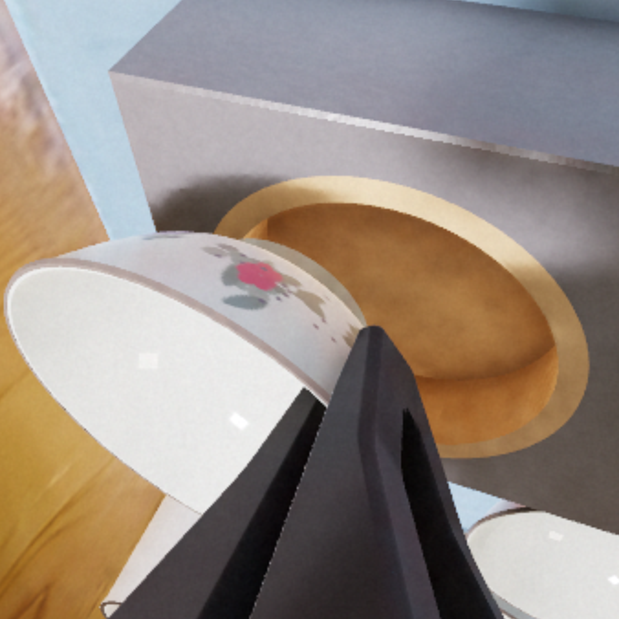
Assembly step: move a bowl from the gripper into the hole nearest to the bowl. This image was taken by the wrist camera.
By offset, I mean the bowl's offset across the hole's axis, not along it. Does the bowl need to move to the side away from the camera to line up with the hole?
Yes

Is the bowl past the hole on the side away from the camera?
No

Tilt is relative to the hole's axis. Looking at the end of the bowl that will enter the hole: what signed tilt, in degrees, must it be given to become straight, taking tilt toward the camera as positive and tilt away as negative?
-3°

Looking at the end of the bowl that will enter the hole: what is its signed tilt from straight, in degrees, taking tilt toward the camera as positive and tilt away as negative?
3°

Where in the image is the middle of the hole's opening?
(382, 341)

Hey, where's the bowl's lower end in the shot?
(288, 308)

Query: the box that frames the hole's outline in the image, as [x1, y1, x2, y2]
[228, 202, 557, 444]

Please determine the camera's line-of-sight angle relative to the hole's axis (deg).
52

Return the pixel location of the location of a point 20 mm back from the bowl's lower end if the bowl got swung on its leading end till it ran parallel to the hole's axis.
(250, 375)

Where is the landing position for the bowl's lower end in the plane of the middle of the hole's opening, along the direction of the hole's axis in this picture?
(298, 291)

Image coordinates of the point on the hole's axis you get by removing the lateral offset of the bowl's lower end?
(374, 359)

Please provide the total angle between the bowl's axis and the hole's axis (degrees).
6
